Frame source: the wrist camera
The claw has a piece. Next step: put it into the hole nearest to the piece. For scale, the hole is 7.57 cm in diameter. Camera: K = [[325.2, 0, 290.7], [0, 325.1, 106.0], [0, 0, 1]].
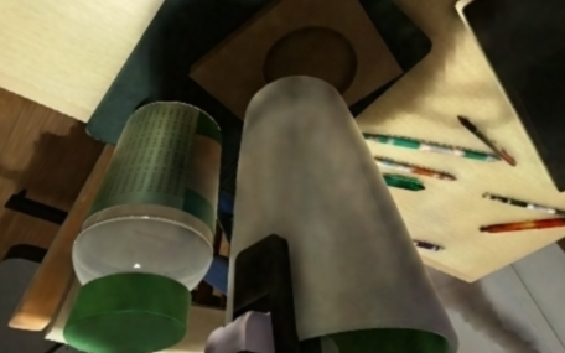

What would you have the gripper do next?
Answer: Shift the piece 0.0189 m right and 0.0120 m closer to the camera. Then guide it straight in.

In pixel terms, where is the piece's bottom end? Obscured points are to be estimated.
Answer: (295, 115)

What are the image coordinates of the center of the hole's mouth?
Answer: (310, 71)

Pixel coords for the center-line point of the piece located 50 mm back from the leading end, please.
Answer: (304, 166)

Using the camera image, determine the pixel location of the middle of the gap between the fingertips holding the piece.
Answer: (269, 253)

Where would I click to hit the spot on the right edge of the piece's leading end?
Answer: (342, 104)

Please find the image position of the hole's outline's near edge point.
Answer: (300, 27)

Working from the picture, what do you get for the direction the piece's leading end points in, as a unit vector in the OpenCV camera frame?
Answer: [-0.10, -0.60, 0.80]

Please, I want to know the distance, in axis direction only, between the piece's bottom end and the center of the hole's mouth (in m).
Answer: 0.0341 m

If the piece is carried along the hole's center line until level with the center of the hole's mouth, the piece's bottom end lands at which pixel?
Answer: (290, 89)

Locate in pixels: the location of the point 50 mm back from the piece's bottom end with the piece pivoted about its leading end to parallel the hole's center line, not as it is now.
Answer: (305, 167)

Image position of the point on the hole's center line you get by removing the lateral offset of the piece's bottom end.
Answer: (317, 96)
